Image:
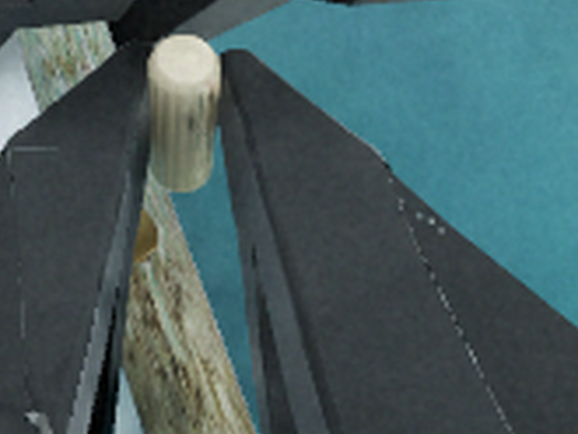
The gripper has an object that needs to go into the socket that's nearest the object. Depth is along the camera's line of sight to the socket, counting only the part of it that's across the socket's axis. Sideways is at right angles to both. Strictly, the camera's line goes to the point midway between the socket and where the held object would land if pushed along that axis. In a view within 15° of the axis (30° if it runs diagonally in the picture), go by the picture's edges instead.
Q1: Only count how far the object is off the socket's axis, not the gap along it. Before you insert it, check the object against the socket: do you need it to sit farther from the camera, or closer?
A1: Farther

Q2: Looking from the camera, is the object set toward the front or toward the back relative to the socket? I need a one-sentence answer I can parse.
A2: It is set toward the front.

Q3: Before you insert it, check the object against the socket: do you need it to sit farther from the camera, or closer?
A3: Farther

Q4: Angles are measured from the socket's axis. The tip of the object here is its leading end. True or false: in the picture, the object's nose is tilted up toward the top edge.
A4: False

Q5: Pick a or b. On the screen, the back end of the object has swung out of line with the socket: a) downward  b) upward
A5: b

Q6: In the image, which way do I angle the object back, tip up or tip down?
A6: Tip up

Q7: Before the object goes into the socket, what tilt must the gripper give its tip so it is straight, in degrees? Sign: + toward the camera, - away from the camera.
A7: +18°

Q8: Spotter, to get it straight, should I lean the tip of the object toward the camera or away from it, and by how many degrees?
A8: Toward the camera, 18°

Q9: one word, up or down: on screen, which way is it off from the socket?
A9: up

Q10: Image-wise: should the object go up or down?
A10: Down
